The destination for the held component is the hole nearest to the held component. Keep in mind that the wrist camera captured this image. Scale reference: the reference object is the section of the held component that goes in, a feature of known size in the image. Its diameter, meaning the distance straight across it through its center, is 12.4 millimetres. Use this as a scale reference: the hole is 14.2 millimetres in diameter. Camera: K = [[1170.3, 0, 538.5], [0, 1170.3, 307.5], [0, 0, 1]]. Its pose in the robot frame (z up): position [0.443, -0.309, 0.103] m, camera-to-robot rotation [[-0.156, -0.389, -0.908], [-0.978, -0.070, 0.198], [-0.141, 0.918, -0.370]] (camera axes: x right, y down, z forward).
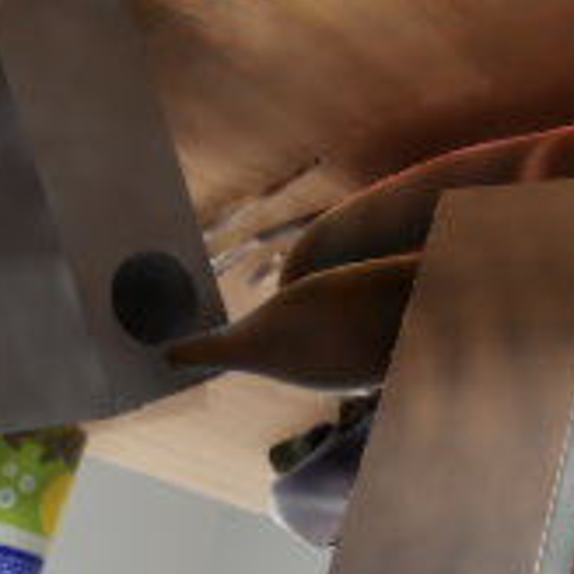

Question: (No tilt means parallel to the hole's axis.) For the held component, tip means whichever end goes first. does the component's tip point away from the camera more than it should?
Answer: no

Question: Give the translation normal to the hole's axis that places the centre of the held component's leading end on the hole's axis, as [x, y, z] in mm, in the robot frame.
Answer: [4.2, 2.5, -7.6]

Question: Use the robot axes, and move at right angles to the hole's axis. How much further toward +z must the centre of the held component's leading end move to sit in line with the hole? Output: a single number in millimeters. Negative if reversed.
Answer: -7.6

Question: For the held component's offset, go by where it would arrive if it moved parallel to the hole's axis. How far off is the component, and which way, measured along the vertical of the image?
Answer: 9.0 mm toward the bottom

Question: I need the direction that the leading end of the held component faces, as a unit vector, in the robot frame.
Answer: [-0.36, 0.93, 0.07]

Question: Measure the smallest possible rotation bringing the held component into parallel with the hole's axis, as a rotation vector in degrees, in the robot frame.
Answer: [-3, -2, 9]
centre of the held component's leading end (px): (171, 358)
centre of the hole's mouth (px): (155, 298)
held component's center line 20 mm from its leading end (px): (275, 341)
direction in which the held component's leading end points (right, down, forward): [-0.86, 0.14, 0.48]
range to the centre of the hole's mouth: 18.0 cm

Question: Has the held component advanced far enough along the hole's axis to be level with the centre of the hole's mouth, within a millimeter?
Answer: yes
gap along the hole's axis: 0.2 mm
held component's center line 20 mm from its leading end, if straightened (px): (255, 342)
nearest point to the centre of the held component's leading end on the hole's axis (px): (156, 298)
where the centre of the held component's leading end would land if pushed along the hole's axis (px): (170, 358)
